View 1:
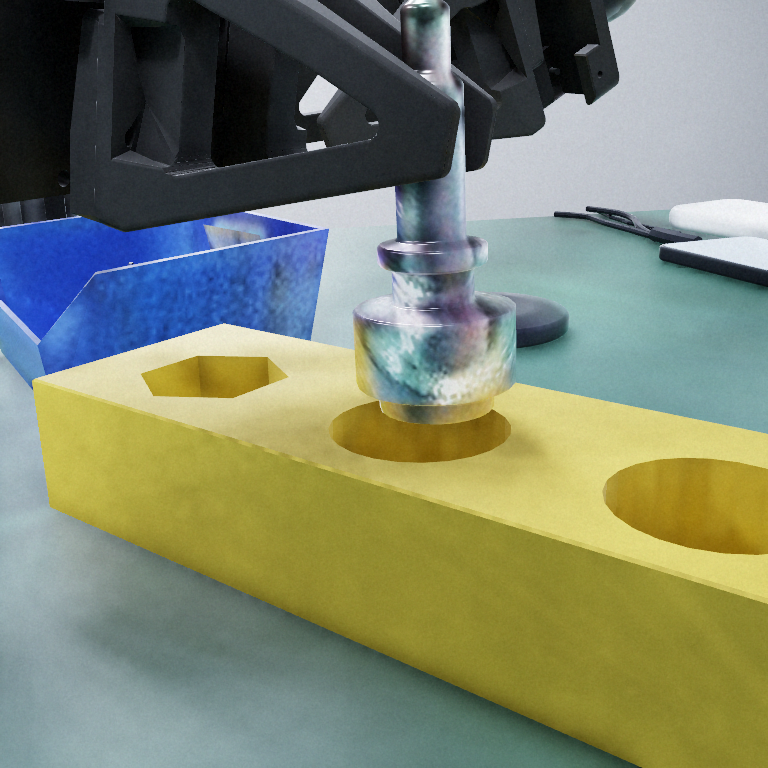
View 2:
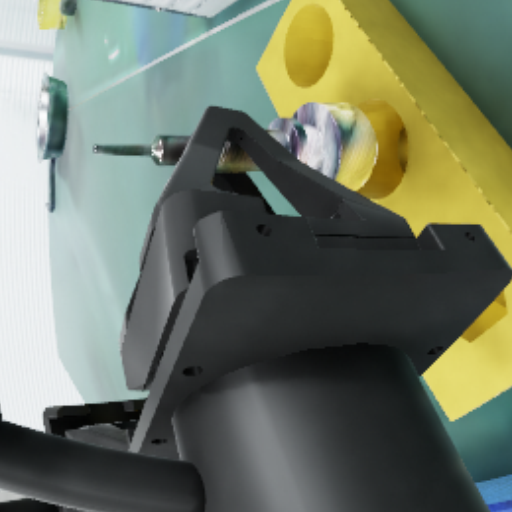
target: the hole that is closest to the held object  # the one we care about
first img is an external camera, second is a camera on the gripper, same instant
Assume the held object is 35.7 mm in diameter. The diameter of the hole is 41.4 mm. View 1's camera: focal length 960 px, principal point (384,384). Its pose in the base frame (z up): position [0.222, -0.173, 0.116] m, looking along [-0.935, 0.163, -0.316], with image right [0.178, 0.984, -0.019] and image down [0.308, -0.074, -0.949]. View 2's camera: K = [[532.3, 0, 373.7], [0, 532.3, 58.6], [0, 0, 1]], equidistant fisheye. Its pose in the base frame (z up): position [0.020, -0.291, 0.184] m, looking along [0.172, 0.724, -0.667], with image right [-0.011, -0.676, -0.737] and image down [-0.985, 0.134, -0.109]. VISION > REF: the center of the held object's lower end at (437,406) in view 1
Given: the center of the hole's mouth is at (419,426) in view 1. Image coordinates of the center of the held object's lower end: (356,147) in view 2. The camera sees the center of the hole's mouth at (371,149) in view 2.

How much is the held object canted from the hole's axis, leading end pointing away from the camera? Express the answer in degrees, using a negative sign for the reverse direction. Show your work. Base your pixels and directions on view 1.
Leading end at (437,406)
50 mm back along its center line: (430,182)
If it were straight, that would be at (436,182)
The difference has a component of 0.6 px further from the camera
At about 0.56 px/mm, that's 0.6 / 0.56 = 1.1 mm
Its back end leans asin(1.1 / 50) = 1° that way, so its leading end points nearer to the camera
Answer: -1
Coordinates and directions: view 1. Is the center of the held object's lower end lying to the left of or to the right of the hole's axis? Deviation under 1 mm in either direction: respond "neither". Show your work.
Leading end at (437,406), hole at (419,426)
Gap along the axis ≈ 5.0 mm
Pushed straight in, it lands at (437,426)
Its miss has a component of 17.5 px to the right
Scale that way ≈ 4.38 px/mm
Offset = 17.5 / 4.38 = 4.0 mm
Answer: Right
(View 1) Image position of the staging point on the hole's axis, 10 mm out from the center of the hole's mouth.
(419,385)
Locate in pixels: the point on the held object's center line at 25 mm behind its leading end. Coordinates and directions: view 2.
(307,149)
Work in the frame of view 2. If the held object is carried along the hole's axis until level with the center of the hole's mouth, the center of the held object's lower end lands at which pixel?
(365,147)
